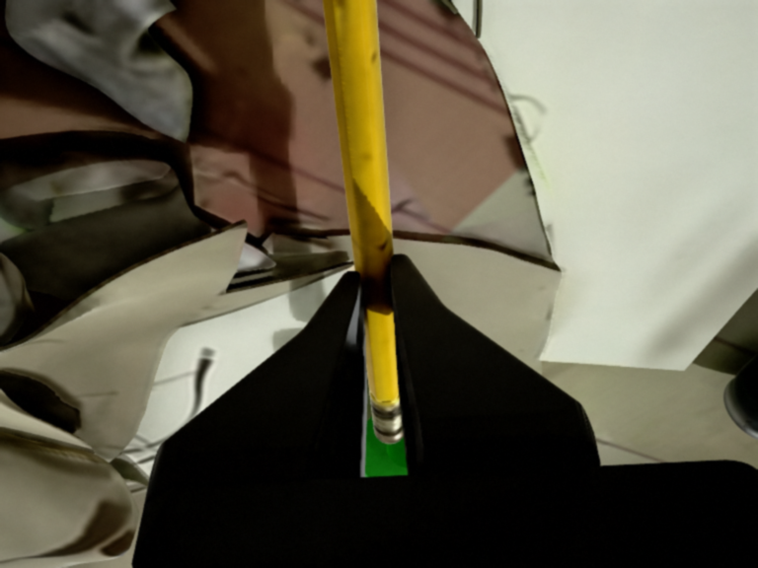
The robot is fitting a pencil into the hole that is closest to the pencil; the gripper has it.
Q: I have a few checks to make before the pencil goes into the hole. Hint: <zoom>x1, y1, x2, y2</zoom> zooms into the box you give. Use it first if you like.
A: <zoom>310, 360, 490, 540</zoom>
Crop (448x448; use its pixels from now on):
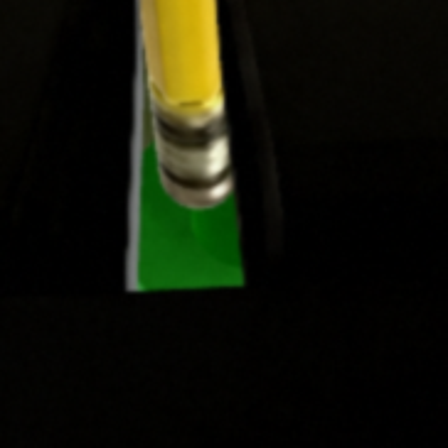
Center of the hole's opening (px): (251, 214)
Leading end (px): (200, 177)
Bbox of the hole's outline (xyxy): [191, 161, 312, 268]
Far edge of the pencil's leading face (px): (197, 143)
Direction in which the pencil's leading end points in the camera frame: [0.06, 0.65, 0.76]
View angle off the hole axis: 29°
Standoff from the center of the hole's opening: 9.1 mm
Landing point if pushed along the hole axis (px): (204, 222)
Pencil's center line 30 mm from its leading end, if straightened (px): (182, 7)
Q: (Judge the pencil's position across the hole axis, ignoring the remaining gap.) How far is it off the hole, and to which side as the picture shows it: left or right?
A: 4.9 mm to the left
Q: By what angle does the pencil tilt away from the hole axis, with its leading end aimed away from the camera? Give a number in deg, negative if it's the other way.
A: -1
